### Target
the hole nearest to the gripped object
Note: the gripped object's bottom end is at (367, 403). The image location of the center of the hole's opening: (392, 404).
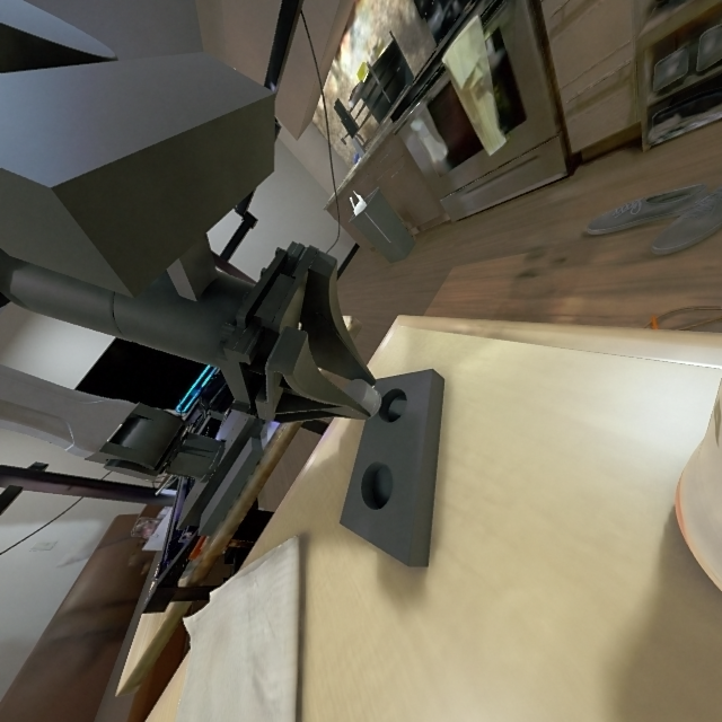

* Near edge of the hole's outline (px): (404, 411)
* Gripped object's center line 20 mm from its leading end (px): (354, 394)
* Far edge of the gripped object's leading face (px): (357, 397)
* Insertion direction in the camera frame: [0.71, 0.49, 0.51]
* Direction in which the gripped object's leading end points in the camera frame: [0.57, 0.53, 0.62]
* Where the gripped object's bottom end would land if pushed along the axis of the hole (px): (374, 408)
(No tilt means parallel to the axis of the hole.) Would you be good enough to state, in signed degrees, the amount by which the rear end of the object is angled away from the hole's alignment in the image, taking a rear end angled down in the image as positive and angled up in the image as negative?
-5.0°
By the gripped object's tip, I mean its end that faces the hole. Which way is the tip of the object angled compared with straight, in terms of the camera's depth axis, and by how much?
Away from the camera, 9.3°
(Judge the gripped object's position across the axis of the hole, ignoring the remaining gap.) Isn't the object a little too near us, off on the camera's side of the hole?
No
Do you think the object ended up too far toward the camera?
No
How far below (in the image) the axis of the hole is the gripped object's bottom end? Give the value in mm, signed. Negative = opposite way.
11
